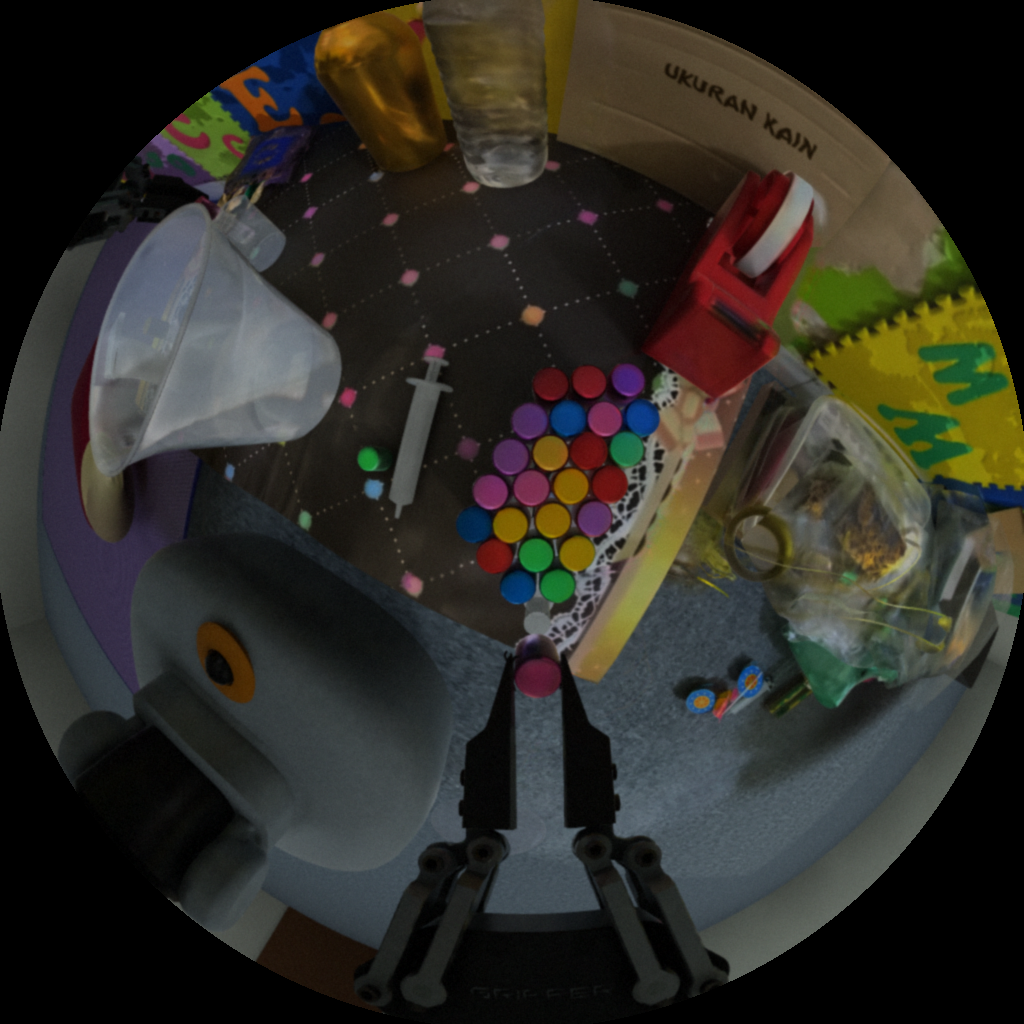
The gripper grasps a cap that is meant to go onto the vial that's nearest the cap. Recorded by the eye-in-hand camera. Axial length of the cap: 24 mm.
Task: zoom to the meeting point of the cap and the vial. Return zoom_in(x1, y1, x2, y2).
zoom_in(470, 560, 600, 690)
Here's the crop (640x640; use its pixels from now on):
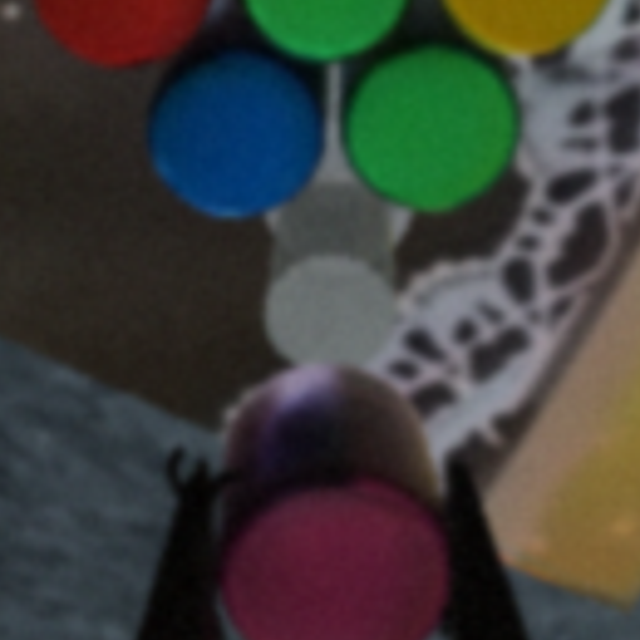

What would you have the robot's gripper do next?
Tilt the cap's rear end 2.7 degrees left and 6.4 degrees farther from the camera, pivoting on its leading end. Move the cap 1.7 mm closer to the camera. Then push it straight on.

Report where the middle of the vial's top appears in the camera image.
(330,315)

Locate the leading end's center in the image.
(325,458)

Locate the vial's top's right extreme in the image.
(397,316)

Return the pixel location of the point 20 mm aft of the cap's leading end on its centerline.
(335,562)

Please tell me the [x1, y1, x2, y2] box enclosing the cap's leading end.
[224, 364, 427, 547]

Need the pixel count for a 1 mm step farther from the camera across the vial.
9.5

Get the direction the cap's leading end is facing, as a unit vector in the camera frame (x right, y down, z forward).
[0.03, 0.00, 1.00]

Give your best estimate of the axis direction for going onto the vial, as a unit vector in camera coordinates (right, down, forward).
[0.08, -0.11, 0.99]

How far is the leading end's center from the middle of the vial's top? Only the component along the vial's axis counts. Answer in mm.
25.4 mm

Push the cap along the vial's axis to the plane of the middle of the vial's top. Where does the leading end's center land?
(330,331)
